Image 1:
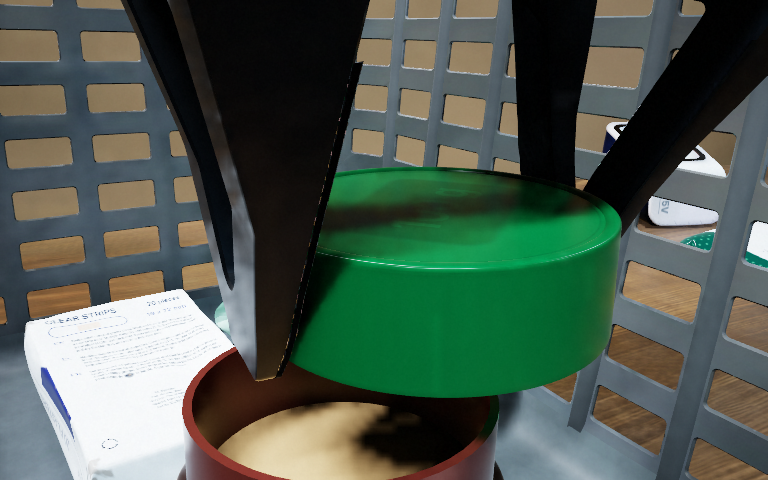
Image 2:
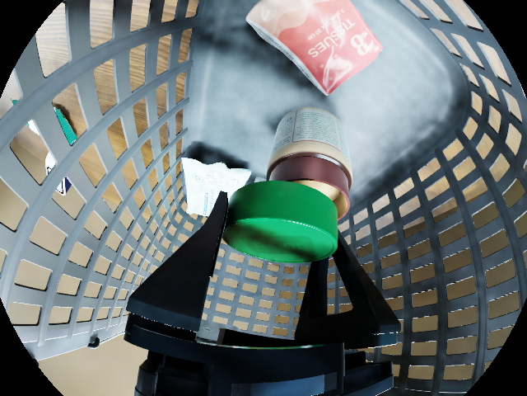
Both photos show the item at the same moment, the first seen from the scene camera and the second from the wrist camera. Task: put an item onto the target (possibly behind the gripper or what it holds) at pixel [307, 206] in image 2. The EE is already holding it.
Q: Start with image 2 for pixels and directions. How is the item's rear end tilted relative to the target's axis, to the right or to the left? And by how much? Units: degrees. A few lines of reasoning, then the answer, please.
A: Leading end at (282, 215)
20 mm back along its center line: (278, 246)
If it were straight, that would be at (277, 246)
The difference has a component of 1.2 px to the right
At about 1.76 px/mm, that's 1.2 / 1.76 = 0.7 mm
Its rear end leans asin(0.7 / 20) = 2° that way, so its leading end points to the left
=> 2° right
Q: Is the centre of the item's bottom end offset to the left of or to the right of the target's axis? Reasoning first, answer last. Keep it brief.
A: Leading end at (282, 215), target at (307, 206)
Gap along the axis ≈ 14.7 mm
Pushed straight on, it lands at (285, 196)
Its miss has a component of 23.1 px to the left
Scale that way ≈ 1.48 px/mm
Offset = 23.1 / 1.48 = 15.6 mm
=> Left
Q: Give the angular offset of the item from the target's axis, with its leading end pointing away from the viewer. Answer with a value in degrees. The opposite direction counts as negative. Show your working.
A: If it were straight, the item would be seen about 61° from end-on
It's seen about 61° from end-on
Its rear end leans 61 - 61 = 0°
=> 0
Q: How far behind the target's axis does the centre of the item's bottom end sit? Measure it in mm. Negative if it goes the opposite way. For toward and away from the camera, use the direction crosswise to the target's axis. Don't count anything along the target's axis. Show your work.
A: Image 2: leading end at (282, 215), target at (307, 206)
Image 1: leading end at (430, 304), target at (343, 388)
Let g be the gap along the axis, d the offset away from image 2's camera, and s the offset to the right in image 2
s ≈ -15.6 mm
In image 2 it looks 6.7 mm out along the axis: 0.84 g + 0.54 d + 0.04 s = 6.7
In image 1 it looks 16.9 mm across the axis (right is positive): -0.8 d - 0.6 s = 16.9
Solving: g = 14.8 mm, d = -9.4 mm
=> -9.4
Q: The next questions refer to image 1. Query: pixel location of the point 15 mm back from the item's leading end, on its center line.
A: (433, 231)
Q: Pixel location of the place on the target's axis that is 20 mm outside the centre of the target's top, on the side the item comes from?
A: (344, 291)
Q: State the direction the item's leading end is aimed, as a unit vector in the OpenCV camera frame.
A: [-0.01, 0.95, 0.32]
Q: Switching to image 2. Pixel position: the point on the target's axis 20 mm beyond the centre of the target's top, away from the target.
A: (304, 232)
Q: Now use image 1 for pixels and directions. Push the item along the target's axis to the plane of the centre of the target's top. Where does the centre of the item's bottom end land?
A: (427, 371)
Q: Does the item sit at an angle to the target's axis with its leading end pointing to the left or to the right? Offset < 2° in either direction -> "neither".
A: neither
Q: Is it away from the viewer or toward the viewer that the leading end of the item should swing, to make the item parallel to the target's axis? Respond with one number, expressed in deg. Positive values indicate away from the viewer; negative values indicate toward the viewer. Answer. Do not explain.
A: -1
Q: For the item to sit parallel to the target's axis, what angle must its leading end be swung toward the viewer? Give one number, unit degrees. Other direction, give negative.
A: 1
